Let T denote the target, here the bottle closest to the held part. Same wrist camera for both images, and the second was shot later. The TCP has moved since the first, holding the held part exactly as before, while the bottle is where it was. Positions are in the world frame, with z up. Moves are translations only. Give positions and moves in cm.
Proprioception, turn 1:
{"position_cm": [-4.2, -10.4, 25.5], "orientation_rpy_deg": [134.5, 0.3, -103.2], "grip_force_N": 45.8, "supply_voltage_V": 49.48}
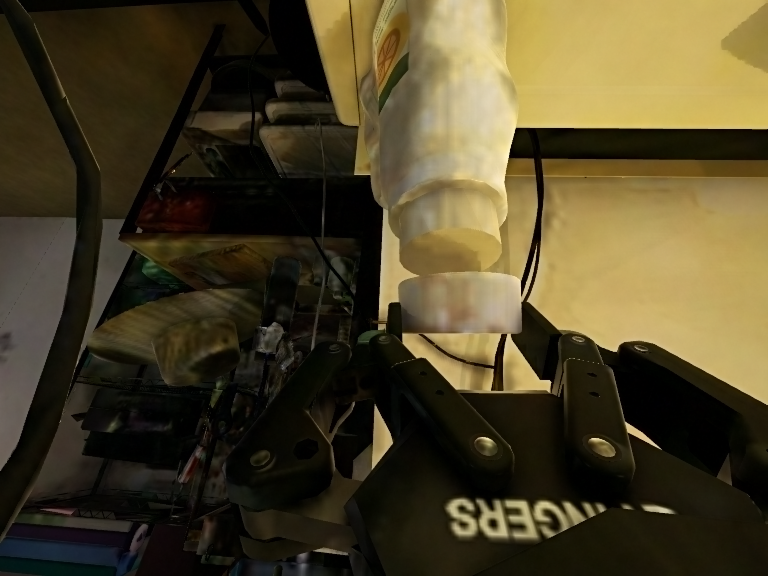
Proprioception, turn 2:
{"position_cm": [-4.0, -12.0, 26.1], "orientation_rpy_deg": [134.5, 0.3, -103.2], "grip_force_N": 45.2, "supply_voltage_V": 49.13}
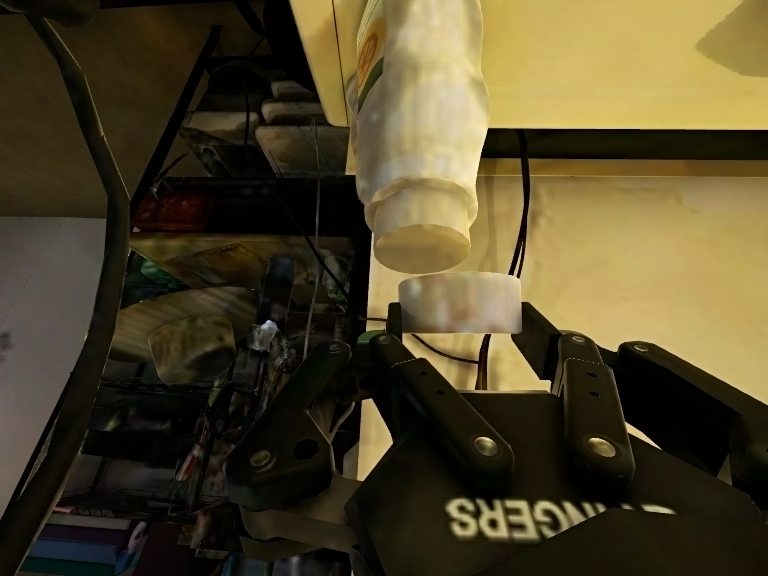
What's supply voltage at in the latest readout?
49.13 V
